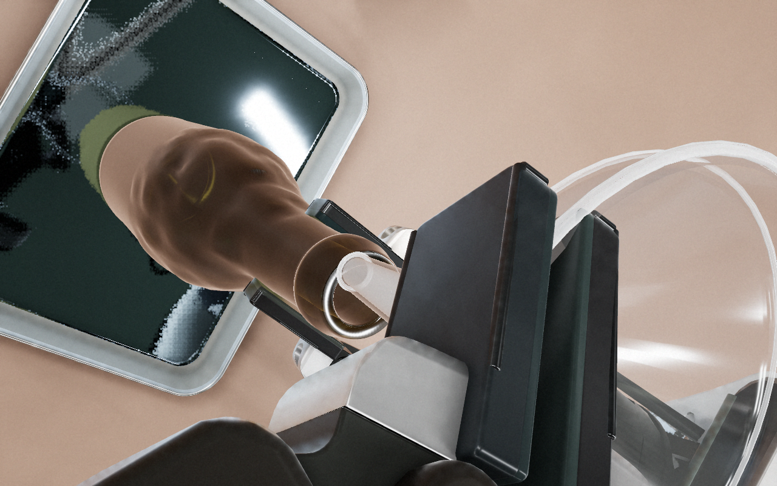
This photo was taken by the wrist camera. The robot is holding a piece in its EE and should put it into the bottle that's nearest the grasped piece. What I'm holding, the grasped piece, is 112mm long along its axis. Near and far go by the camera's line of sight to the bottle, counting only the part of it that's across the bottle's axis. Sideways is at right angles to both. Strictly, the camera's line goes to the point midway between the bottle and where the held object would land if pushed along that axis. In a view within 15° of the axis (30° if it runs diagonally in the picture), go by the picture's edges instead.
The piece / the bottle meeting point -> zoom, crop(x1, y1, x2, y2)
crop(250, 180, 430, 360)
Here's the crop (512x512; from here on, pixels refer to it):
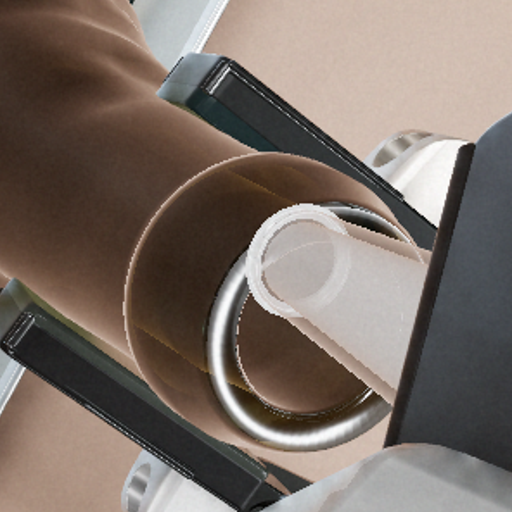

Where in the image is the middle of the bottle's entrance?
[323, 330]

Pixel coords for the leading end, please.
[295, 259]

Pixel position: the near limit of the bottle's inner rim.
[253, 290]

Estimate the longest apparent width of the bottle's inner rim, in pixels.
186 px

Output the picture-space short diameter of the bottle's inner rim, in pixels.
155 px

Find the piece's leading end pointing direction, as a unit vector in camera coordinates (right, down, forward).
[-0.50, -0.23, 0.83]

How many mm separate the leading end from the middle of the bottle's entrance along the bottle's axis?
2.1 mm

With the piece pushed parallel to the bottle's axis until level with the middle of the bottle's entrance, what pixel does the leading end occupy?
[287, 254]

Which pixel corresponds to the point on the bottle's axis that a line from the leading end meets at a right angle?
[332, 336]

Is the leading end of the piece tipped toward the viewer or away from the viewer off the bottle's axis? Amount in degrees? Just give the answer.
toward, 1.0 deg

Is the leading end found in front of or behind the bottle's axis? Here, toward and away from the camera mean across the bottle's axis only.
in front

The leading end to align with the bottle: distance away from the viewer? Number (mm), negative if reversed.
8.8

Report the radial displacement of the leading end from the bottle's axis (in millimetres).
10.2 mm
